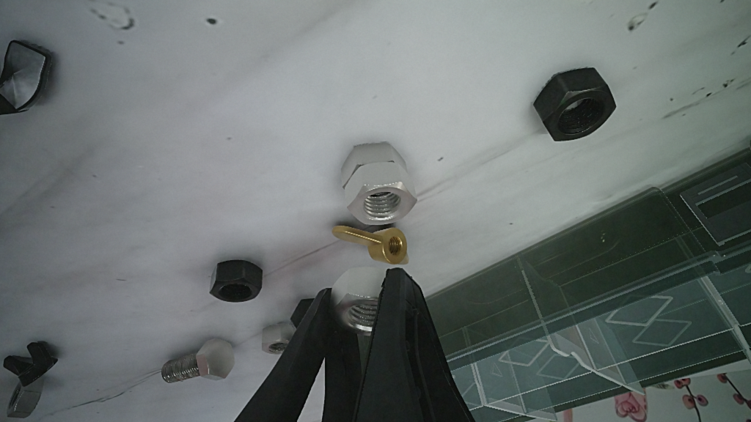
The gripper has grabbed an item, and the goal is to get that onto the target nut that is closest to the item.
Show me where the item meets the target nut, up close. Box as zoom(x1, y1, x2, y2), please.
zoom(250, 140, 490, 380)
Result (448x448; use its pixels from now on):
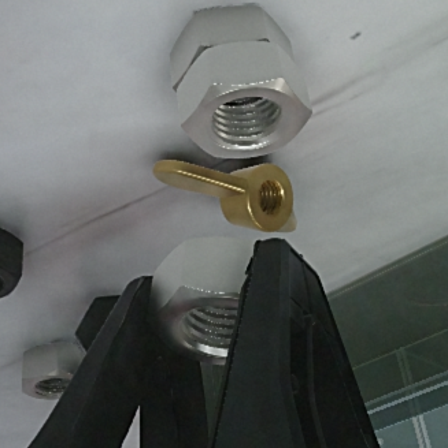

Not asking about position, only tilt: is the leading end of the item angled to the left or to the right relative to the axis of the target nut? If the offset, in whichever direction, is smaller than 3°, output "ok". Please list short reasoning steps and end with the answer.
Leading end at (226, 274)
10 mm back along its center line: (222, 322)
If it were straight, that would be at (233, 325)
The difference has a component of 10.3 px to the left
At about 5.77 px/mm, that's 10.3 / 5.77 = 1.8 mm
Its back end leans asin(1.8 / 10) = 10° that way, so its leading end points to the right
=> right

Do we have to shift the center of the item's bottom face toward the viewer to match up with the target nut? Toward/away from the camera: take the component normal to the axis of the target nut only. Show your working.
Leading end at (226, 274), target nut at (248, 124)
Gap along the axis ≈ 29.3 mm
Pushed straight on, it lands at (209, 147)
Its miss has a component of 16.4 px away from the viewer
Scale that way ≈ 3.03 px/mm
Offset = 16.4 / 3.03 = 5.4 mm
=> yes

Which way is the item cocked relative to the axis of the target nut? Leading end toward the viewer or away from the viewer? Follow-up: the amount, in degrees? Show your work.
If it were straight, the item would be seen about 62° from end-on
It's seen about 55° from end-on
Its back end leans 62 - 55 = 7° toward the viewer, so its leading end points away from the viewer
=> away, 7°

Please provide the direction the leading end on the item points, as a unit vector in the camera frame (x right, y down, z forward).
[0.06, -0.71, 0.70]
